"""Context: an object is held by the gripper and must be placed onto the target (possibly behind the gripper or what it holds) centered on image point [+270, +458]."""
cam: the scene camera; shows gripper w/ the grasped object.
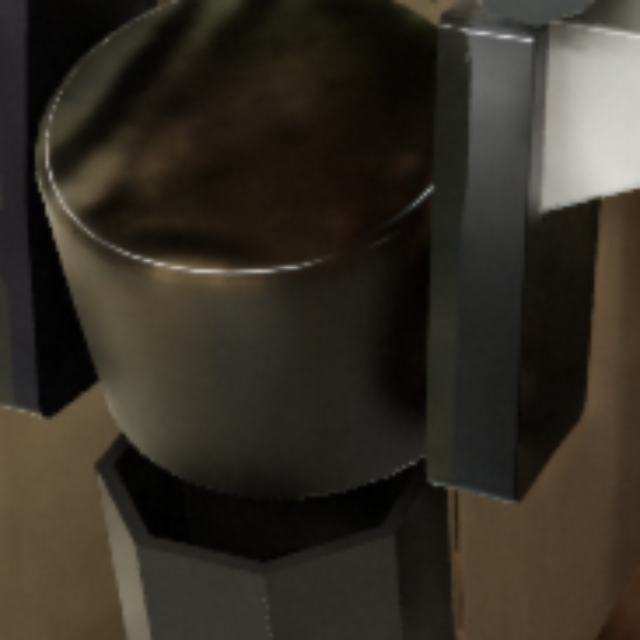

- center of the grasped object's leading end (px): (305, 342)
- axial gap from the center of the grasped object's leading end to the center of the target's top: 6.8 mm
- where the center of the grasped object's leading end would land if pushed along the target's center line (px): (312, 406)
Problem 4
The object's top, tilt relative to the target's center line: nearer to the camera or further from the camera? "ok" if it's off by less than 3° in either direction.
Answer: nearer
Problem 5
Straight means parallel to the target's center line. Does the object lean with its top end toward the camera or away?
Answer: toward
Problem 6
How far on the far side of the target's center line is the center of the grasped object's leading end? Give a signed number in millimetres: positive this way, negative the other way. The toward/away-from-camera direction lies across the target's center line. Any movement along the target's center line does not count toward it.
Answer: 6.5
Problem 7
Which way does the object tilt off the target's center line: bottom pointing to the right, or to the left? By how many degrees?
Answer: 5° right
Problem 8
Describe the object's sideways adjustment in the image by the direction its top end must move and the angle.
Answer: Right, 5°
